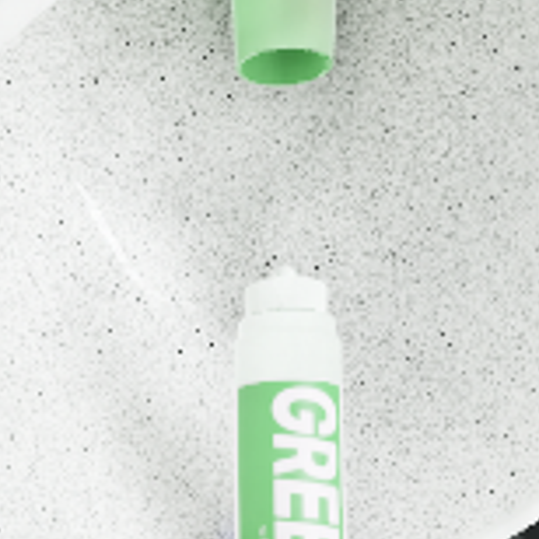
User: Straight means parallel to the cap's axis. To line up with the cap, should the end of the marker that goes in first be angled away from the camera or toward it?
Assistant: toward
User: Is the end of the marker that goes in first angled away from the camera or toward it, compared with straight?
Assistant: away
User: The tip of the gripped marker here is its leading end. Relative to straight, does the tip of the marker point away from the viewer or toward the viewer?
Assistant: away
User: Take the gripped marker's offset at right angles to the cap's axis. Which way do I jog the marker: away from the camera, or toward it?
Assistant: toward
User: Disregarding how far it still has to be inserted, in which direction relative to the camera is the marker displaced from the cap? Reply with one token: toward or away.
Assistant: away
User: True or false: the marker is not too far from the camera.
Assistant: False
